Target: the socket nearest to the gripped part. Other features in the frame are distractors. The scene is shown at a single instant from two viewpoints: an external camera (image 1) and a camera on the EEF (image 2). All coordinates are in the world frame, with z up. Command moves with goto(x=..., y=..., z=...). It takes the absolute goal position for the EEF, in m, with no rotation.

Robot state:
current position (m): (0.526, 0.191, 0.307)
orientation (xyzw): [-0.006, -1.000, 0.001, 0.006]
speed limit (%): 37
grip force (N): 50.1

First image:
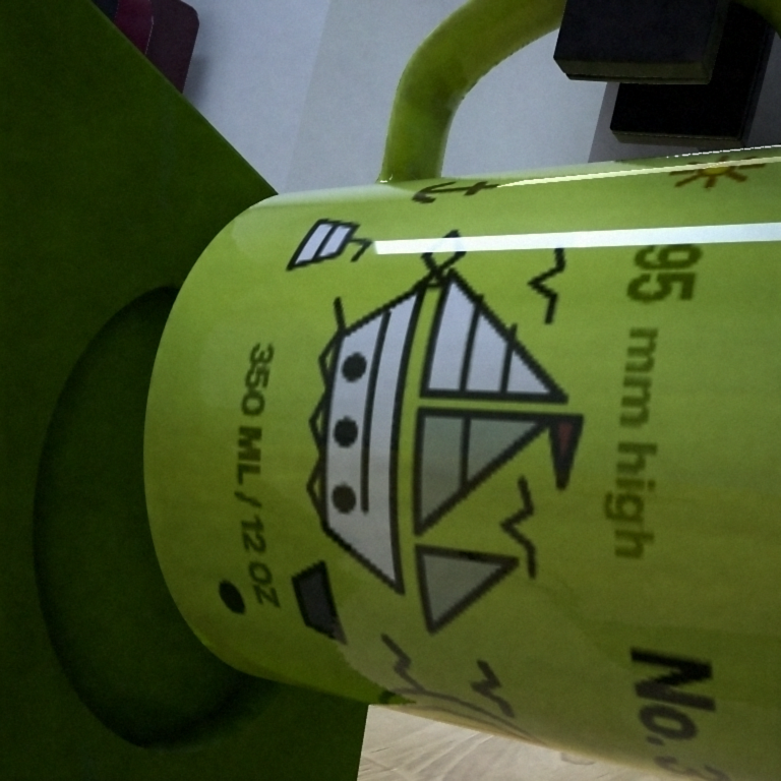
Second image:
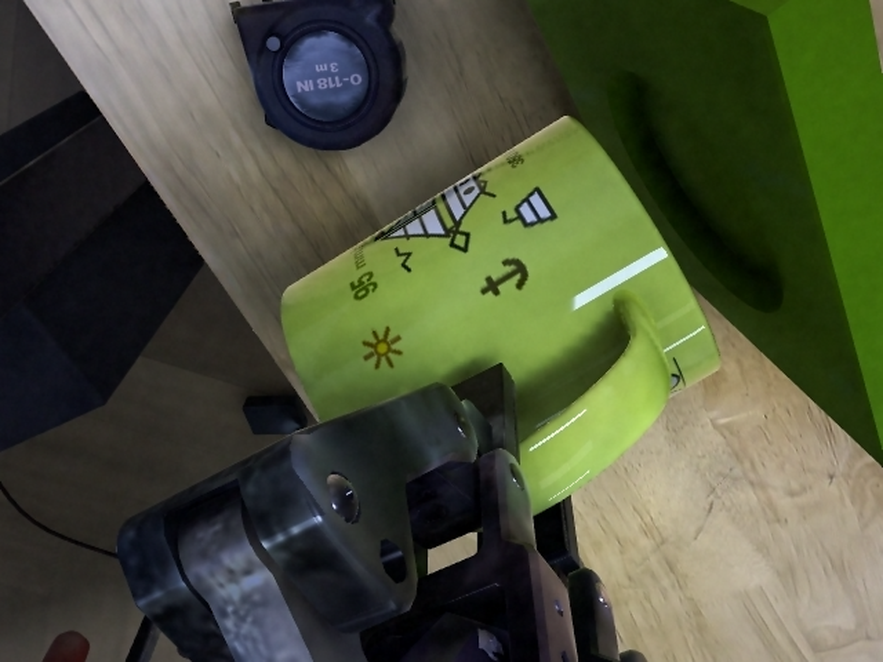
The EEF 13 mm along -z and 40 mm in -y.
goto(x=0.526, y=0.151, z=0.294)
